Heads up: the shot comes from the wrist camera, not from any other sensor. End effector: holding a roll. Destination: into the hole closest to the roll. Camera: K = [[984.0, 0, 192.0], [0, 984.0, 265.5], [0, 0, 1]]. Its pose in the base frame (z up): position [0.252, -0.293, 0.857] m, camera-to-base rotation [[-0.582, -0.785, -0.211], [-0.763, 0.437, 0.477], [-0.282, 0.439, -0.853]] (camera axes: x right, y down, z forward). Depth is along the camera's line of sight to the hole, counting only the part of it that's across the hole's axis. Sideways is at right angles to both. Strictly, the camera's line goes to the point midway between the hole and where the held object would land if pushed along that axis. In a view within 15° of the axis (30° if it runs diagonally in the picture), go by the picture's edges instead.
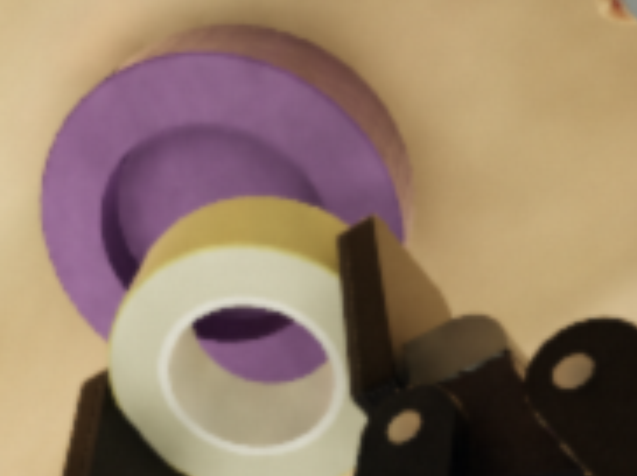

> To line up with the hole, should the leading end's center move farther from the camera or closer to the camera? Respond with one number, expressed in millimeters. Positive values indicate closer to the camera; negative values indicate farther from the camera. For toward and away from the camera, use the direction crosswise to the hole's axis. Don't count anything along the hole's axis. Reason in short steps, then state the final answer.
Leading end at (265, 319), hole at (212, 238)
Gap along the axis ≈ 41.8 mm
Pushed straight in, it lands at (310, 219)
Its miss has a component of 62.8 px closer to the camera
Scale that way ≈ 4.28 px/mm
Offset = 62.8 / 4.28 = 14.7 mm
Final answer: -14.7
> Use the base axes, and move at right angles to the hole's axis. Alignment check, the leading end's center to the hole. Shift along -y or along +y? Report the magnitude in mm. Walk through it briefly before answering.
Move right ≈ -15.9 mm, along [-0.88, -0.48, 0.00]
Move farther from the camera ≈ 14.7 mm, along [-0.48, 0.88, 0.00]
y: -15.9 × -0.48 + 14.7 × 0.88 = 20.6 mm
Final answer: +y, 20.6 mm
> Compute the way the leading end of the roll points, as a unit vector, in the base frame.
[0.06, 0.08, -1.00]
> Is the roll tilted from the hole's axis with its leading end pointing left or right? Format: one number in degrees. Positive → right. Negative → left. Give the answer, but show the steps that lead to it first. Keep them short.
Leading end at (265, 319)
10 mm back along its center line: (257, 350)
If it were straight, that would be at (251, 350)
The difference has a component of 5.4 px right
At about 6.33 px/mm, that's 5.4 / 6.33 = 0.9 mm
Its back end leans asin(0.9 / 10) = 5° that way, so its leading end points left
Final answer: -5
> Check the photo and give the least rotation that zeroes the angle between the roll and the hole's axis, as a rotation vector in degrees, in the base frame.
[-4, 3, 0]
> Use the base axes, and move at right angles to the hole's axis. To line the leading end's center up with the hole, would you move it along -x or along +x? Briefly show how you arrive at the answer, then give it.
Move right ≈ -15.9 mm, along [-0.88, -0.48, 0.00]
Move farther from the camera ≈ 14.7 mm, along [-0.48, 0.88, 0.00]
x: -15.9 × -0.88 + 14.7 × -0.48 = 6.9 mm
Final answer: +x
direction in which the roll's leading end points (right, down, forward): [0.19, -0.45, 0.87]
